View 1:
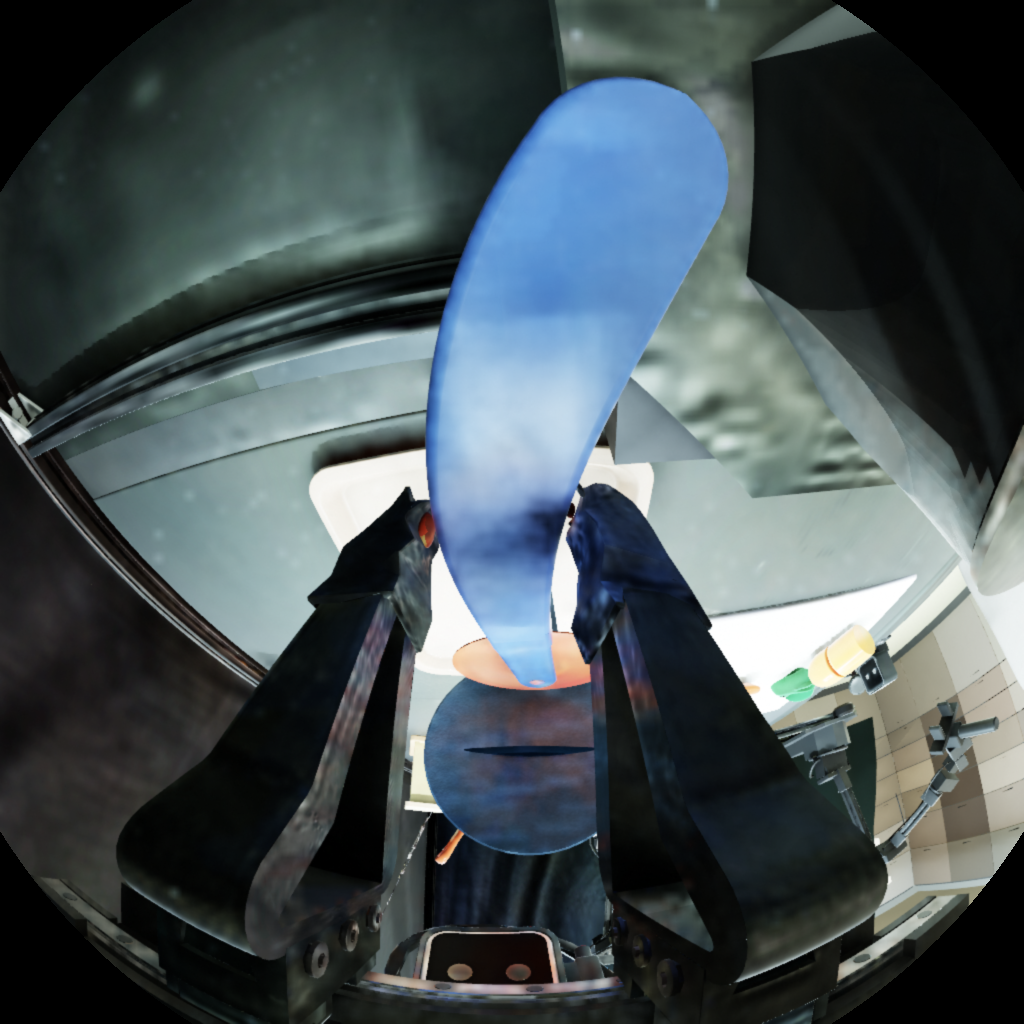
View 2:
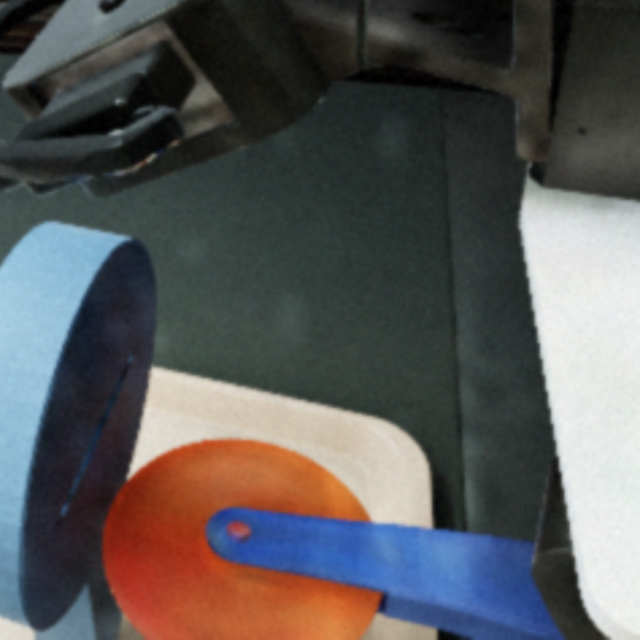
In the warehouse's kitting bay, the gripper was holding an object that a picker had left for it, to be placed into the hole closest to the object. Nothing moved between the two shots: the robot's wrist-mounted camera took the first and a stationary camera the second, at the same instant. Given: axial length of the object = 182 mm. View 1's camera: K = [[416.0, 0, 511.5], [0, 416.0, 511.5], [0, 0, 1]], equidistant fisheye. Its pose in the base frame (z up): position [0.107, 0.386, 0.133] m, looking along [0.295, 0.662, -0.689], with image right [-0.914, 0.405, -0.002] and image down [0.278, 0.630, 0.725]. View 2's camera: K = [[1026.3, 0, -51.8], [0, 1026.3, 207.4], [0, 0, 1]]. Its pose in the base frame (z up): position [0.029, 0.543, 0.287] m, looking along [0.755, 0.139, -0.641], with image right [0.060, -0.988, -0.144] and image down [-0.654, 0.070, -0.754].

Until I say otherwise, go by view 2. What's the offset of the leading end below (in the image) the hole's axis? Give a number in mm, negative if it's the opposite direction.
16.1

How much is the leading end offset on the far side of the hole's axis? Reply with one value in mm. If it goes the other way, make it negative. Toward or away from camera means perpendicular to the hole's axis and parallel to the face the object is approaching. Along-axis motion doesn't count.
21.2

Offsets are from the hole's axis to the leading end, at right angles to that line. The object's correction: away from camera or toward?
Toward the camera.

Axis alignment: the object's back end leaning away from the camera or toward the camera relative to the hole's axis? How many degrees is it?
Toward, 1.7 degrees
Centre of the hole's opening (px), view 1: [531, 751]
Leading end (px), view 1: [535, 689]
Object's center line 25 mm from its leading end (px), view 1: [536, 669]
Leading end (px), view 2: [109, 510]
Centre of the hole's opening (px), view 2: [98, 431]
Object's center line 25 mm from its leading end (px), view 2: [216, 542]
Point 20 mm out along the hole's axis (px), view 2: [188, 457]
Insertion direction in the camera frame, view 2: [-0.89, -0.18, 0.41]
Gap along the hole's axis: 2.1 mm
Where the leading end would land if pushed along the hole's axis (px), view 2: [101, 507]
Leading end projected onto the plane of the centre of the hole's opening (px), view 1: [535, 690]

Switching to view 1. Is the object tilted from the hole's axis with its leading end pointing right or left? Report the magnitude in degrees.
Left, 0.2 degrees
